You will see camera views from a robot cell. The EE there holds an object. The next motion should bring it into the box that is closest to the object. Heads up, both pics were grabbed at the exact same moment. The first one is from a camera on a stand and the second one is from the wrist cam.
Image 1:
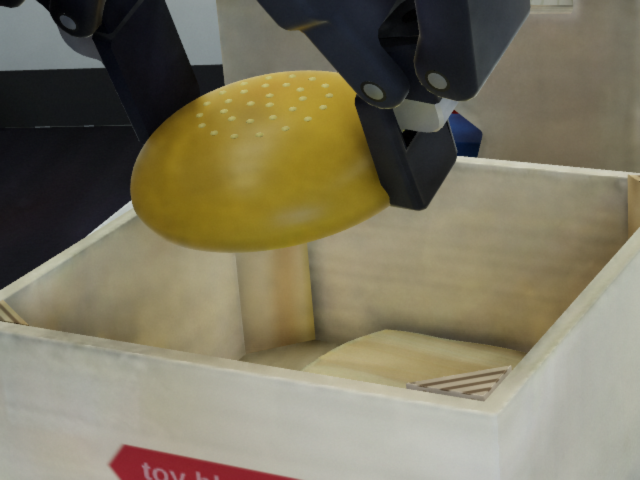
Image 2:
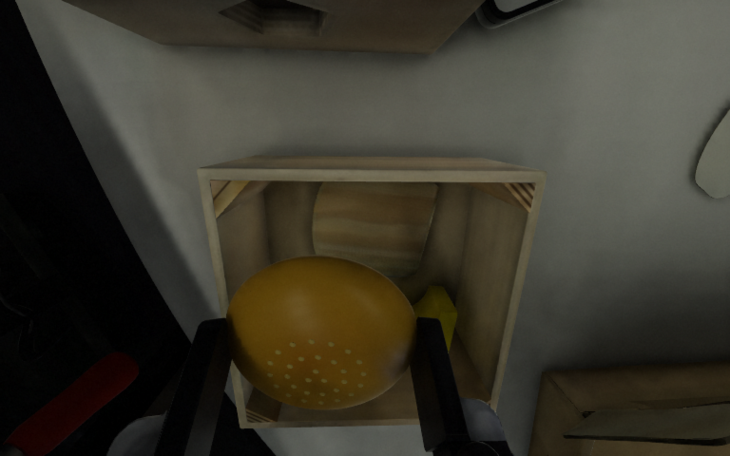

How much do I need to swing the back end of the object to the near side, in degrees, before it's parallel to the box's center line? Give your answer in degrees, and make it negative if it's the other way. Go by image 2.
9
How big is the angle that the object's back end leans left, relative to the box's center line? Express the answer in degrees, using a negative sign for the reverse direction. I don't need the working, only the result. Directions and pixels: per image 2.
2
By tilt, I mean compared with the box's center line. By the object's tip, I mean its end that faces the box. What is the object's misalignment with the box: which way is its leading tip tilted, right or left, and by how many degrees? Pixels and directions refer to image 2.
Right, 2 degrees
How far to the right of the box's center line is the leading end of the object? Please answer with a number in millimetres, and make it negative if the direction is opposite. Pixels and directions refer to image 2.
-19.5
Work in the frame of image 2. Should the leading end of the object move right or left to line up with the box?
right
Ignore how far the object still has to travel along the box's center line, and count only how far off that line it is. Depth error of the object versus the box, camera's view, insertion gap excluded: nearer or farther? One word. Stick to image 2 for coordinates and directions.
nearer
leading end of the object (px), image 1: [281, 181]
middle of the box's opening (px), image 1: [345, 246]
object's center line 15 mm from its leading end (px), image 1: [268, 126]
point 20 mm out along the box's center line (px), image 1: [339, 166]
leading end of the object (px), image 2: [324, 327]
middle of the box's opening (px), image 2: [371, 319]
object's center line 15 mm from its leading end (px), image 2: [318, 360]
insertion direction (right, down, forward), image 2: [-0.03, -0.32, 0.95]
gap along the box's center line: 12.4 mm
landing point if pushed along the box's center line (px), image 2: [327, 308]
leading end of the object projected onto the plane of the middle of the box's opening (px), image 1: [285, 229]
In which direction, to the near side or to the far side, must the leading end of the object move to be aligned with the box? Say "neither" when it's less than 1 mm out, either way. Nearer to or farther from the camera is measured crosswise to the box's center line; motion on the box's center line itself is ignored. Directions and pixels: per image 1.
near side
